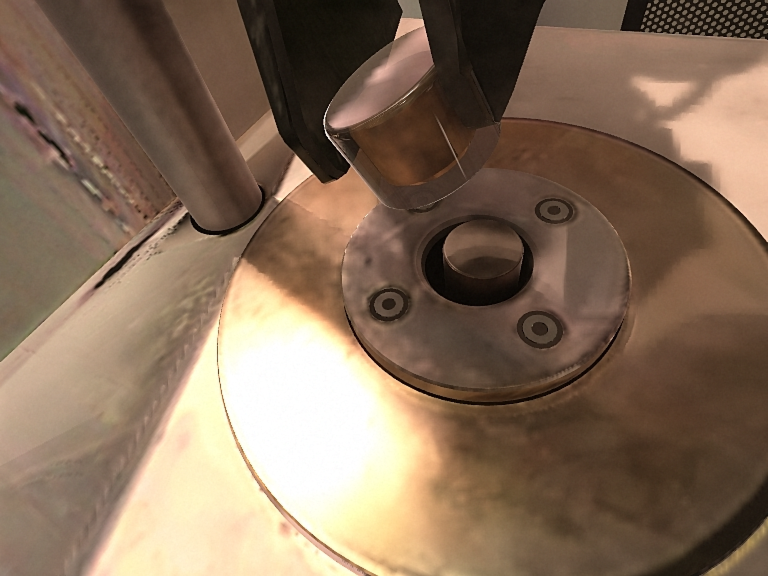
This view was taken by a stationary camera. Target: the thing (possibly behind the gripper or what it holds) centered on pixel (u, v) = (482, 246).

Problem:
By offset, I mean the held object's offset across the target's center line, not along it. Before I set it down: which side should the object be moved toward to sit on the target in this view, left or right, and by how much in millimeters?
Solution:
Right, 9.2 millimeters
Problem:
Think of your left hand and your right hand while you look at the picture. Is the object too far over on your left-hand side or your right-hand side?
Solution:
It's too far over on the left-hand side.
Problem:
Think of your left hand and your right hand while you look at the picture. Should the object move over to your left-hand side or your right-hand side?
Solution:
It should move over to the right-hand side.
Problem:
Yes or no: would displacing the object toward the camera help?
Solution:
No
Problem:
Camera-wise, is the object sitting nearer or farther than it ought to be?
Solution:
nearer
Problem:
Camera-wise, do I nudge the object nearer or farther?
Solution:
farther
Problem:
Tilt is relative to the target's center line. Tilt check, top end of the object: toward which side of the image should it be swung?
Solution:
Right
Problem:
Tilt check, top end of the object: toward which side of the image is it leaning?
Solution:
Left
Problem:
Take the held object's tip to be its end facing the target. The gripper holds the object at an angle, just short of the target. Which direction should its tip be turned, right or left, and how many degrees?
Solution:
Left, 25 degrees
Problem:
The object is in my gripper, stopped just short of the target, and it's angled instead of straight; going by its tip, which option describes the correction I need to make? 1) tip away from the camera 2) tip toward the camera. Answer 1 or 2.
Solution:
1
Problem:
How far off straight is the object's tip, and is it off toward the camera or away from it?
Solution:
2°, toward the camera
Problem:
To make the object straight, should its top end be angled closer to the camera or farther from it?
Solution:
It should be angled closer to the camera.
